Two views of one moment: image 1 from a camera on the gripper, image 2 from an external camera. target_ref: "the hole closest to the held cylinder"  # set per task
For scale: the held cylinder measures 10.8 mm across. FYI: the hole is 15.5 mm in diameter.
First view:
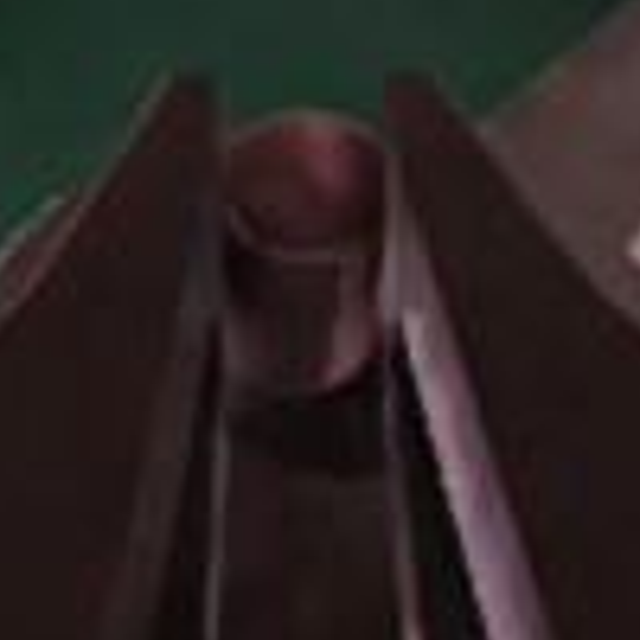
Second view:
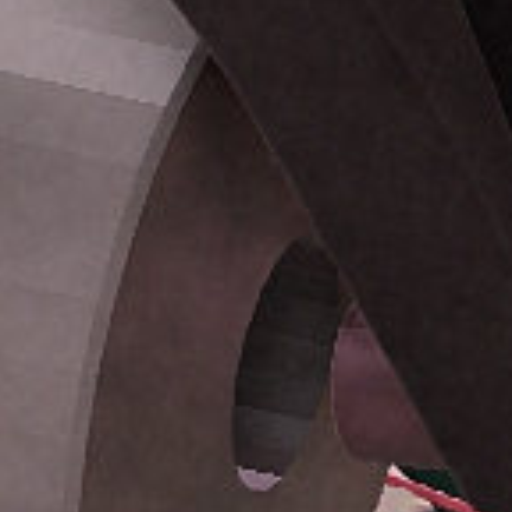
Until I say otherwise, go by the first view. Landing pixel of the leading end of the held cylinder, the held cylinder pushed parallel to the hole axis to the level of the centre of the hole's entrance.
(289, 357)

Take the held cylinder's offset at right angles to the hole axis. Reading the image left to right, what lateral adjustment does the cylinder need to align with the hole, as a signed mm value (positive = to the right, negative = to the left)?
+3.5 mm

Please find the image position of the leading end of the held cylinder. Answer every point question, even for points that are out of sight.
(293, 329)

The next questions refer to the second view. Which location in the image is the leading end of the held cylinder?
(363, 372)

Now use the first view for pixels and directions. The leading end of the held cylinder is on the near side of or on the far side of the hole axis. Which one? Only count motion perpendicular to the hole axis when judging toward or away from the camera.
far side

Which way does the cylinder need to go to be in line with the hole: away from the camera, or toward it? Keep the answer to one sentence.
It needs to go toward the camera.

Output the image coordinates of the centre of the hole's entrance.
(337, 386)

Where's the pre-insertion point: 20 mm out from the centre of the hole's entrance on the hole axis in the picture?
(368, 195)

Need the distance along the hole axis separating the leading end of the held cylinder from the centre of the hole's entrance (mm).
3.3

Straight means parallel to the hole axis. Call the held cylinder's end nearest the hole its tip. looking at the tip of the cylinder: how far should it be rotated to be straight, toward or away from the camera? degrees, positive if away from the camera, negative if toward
-8°

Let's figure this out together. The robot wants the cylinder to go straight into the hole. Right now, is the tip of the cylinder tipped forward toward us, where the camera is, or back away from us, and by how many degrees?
Back away from us, 8 degrees.

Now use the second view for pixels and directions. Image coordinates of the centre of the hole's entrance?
(288, 361)

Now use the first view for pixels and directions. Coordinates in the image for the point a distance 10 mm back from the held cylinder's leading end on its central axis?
(302, 252)

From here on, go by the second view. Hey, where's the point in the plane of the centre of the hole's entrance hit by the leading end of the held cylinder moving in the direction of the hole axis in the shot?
(311, 360)

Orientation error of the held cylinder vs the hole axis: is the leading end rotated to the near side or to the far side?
far side

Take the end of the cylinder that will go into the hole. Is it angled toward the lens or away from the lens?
Away from the lens
